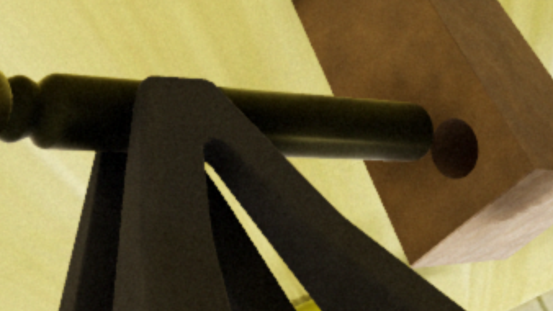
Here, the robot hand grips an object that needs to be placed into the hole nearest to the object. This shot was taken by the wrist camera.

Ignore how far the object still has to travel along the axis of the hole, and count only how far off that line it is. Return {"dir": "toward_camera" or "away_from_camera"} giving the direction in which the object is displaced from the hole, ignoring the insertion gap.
{"dir": "away_from_camera"}
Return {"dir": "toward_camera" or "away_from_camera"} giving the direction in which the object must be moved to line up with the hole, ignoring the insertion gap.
{"dir": "toward_camera"}
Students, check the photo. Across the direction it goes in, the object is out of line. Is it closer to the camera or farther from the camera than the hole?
Farther
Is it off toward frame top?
Yes
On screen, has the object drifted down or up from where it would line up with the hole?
Up
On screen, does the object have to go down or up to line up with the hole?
Down
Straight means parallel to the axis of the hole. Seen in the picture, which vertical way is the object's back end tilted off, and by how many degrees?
Down, 2°
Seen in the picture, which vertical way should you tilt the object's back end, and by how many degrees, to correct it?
Up, 2°
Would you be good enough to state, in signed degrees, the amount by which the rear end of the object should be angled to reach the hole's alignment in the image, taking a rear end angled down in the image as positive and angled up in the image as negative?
-2°
